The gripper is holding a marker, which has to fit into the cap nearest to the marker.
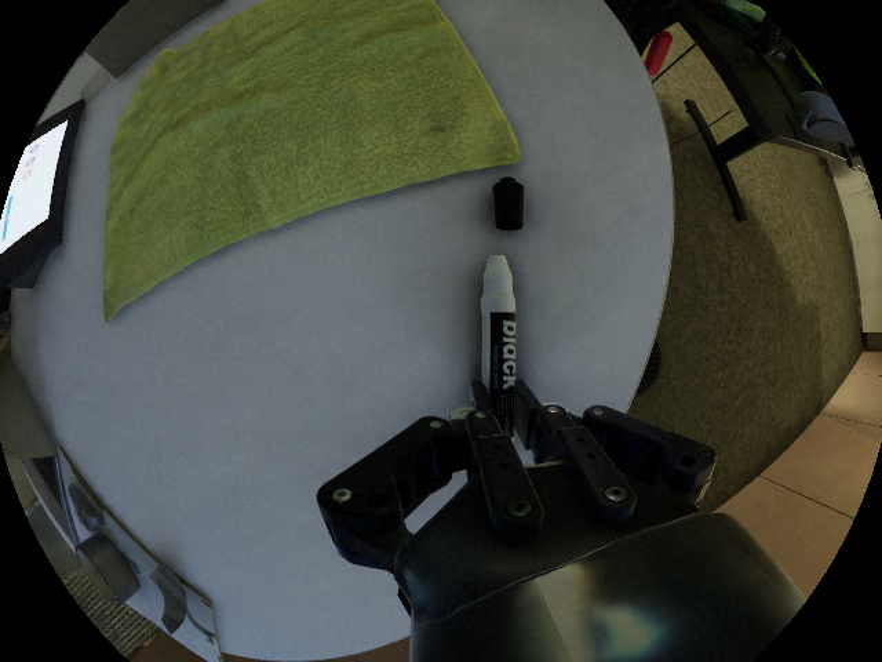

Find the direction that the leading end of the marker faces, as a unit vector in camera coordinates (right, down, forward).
[-0.01, -1.00, -0.02]
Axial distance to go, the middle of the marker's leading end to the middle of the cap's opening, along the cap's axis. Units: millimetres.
18.0 mm
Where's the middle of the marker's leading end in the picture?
(497, 256)
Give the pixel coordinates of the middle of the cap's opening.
(509, 226)
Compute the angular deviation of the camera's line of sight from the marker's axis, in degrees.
78
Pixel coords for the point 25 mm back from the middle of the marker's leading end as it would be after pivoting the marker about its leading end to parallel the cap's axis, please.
(496, 305)
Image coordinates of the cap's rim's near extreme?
(509, 221)
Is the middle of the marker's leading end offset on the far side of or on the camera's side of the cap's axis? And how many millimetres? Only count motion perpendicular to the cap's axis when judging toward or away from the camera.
Unclear from this view: probably between 10.0 mm to the camera's side and 0.0 mm. A closer look or another angle would help.
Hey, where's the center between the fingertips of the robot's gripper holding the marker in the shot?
(495, 395)
